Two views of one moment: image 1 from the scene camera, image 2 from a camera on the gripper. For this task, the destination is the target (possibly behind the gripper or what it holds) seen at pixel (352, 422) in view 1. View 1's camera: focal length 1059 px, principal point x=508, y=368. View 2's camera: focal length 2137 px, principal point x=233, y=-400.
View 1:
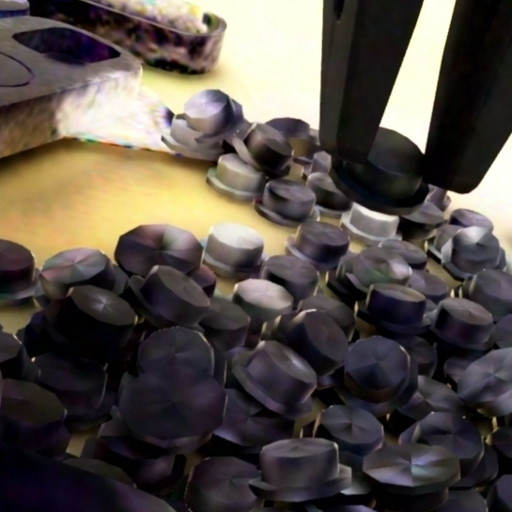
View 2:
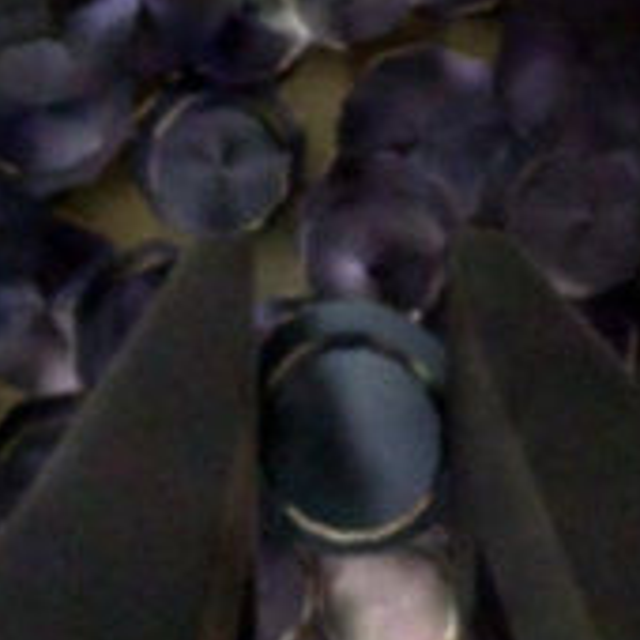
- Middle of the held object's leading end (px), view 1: x=377, y=180
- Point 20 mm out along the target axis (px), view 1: x=391, y=304
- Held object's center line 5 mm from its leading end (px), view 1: x=390, y=149
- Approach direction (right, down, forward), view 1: [-0.33, 0.81, 0.48]
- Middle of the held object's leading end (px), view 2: x=349, y=422
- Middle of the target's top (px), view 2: x=220, y=171
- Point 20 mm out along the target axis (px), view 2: x=230, y=269
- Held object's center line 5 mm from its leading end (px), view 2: x=353, y=440
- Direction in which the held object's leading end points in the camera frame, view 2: [0.01, 0.19, 0.98]
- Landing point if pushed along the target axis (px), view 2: x=304, y=215
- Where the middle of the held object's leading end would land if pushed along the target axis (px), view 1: x=309, y=402

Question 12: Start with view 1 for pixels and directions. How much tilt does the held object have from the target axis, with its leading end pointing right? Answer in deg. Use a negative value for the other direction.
-6

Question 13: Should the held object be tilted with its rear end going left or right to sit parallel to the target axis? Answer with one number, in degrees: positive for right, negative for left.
-6

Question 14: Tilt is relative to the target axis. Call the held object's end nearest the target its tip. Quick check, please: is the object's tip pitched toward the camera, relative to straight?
No

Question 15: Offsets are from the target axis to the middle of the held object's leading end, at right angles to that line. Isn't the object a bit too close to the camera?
No

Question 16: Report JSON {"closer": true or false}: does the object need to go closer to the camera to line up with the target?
{"closer": true}

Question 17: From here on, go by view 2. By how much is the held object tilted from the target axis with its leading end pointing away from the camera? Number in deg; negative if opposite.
13
